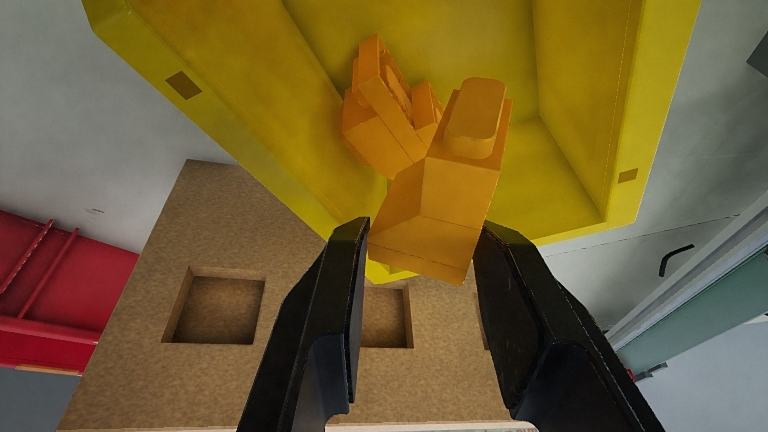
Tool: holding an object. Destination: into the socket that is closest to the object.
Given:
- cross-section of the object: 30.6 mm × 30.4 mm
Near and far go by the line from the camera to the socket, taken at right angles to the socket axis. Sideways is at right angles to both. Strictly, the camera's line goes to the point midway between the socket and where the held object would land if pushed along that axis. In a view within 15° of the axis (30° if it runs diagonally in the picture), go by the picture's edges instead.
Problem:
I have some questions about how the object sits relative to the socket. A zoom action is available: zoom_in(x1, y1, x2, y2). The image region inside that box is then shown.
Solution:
zoom_in(300, 50, 650, 400)
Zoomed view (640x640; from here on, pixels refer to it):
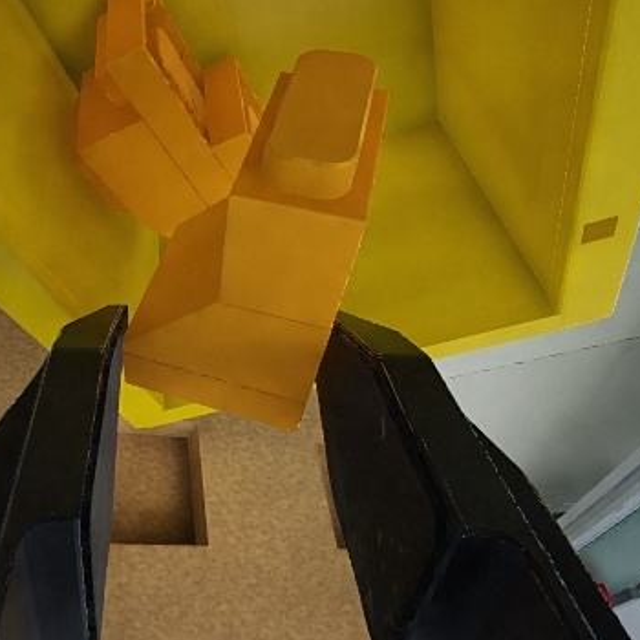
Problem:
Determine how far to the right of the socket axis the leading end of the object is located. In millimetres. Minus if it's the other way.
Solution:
2.9
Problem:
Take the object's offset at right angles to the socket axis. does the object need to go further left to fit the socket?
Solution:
yes
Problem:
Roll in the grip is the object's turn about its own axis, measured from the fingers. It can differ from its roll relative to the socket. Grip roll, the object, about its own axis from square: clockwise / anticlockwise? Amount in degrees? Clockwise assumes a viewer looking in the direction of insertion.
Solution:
18° clockwise
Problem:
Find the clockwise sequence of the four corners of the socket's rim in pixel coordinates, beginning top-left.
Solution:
(75, 412), (197, 420), (208, 546), (69, 542)
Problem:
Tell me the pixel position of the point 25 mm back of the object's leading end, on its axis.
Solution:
(242, 241)
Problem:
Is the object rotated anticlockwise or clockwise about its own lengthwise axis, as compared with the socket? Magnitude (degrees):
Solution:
22° clockwise
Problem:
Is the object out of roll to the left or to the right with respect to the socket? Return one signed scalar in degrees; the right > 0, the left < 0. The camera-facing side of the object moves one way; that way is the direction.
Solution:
-22
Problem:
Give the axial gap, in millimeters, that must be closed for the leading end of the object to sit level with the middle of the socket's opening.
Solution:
69.8 mm
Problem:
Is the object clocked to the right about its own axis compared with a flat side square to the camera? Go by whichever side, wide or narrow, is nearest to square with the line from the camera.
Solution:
no
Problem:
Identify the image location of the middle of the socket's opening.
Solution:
(139, 476)
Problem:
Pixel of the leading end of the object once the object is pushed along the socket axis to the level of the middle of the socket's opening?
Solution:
(149, 479)
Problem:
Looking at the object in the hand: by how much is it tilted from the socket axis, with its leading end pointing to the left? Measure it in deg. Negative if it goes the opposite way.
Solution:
-14
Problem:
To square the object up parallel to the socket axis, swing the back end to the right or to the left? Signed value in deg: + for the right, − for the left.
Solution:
14
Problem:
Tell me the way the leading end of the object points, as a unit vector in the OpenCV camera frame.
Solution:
[0.02, 0.65, 0.76]
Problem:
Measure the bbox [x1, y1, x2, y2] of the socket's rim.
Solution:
[69, 412, 208, 546]
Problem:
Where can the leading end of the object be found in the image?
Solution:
(230, 339)
